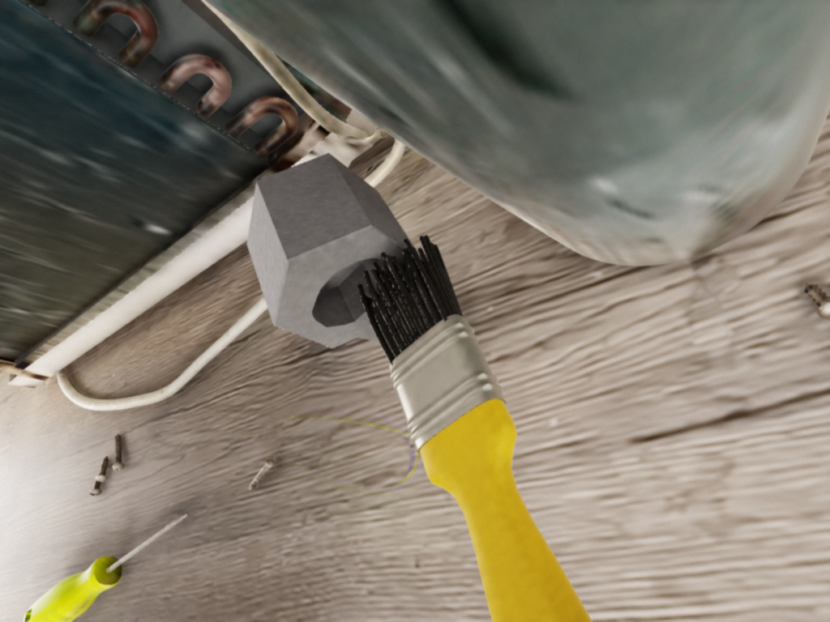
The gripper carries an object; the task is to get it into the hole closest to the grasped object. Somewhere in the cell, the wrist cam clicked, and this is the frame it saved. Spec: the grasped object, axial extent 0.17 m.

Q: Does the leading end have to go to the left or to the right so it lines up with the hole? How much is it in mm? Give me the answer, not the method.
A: 16 mm left
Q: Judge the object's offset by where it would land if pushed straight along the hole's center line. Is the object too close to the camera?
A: Yes.
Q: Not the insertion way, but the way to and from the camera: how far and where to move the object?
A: 2 mm farther from the camera
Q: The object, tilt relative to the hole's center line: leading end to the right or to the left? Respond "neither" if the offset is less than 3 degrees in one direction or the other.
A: Right
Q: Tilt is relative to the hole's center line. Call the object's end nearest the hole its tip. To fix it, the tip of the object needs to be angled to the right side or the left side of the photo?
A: It needs to be angled to the left side.
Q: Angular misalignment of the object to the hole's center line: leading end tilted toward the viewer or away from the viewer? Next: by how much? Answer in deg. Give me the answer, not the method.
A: 0 degrees
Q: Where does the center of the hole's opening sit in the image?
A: [350, 293]
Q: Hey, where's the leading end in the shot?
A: [395, 267]
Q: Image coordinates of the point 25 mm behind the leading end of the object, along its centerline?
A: [420, 328]
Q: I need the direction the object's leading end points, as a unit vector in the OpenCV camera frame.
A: [-0.30, -0.73, 0.61]
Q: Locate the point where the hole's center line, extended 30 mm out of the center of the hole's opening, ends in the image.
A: [385, 364]
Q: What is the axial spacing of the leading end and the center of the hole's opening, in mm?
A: 1
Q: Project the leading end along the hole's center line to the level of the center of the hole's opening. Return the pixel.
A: [394, 264]
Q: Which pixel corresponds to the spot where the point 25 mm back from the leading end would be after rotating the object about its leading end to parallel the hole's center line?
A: [429, 323]
